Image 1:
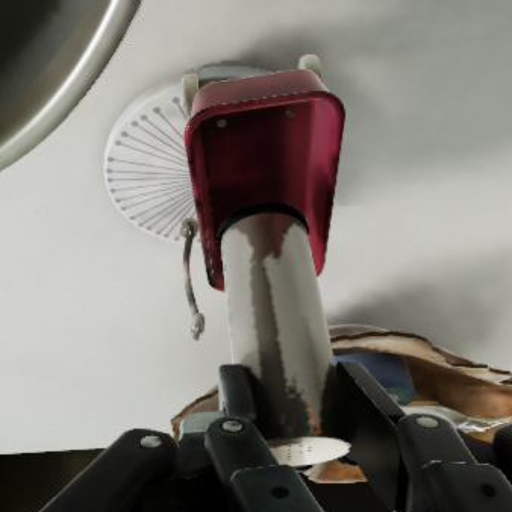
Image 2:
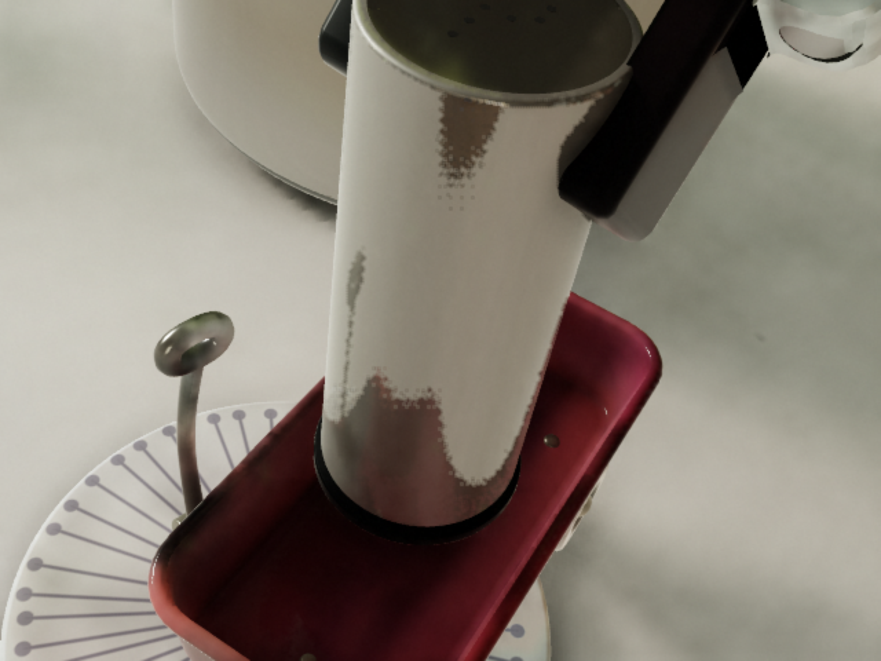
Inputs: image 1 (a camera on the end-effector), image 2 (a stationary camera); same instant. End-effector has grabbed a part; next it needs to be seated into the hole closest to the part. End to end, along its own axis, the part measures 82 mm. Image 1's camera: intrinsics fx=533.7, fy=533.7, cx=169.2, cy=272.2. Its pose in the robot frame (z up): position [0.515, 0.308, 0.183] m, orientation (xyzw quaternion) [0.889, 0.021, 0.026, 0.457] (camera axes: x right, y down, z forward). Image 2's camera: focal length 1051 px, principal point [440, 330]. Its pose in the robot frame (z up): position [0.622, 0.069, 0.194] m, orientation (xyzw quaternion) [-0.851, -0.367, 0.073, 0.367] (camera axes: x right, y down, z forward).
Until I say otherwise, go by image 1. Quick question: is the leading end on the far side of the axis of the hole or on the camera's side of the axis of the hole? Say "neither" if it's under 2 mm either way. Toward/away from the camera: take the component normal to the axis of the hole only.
far side
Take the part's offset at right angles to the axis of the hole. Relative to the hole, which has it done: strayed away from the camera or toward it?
away
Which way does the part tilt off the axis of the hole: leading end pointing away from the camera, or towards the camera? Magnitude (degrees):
1.3° towards
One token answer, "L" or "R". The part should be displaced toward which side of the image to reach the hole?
R
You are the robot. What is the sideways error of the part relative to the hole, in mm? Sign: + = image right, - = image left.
-2.0 mm
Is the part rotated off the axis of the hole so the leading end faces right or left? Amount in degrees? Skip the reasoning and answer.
0.6° right
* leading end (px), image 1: [262, 231]
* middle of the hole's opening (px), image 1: [265, 214]
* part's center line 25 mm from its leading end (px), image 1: [270, 287]
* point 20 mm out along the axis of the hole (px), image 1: [272, 257]
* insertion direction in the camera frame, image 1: [-0.03, -0.81, 0.58]
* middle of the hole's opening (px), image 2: [440, 450]
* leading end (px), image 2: [417, 456]
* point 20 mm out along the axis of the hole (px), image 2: [458, 373]
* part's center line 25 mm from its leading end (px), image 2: [435, 358]
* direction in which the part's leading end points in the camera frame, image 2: [-0.13, 0.67, 0.73]
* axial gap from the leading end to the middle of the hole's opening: 3.3 mm
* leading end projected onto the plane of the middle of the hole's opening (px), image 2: [414, 468]
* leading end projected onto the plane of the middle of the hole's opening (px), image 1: [261, 225]
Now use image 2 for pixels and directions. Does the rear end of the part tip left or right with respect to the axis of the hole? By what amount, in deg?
1.0° left
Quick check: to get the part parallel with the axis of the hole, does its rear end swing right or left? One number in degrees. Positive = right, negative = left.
1.0
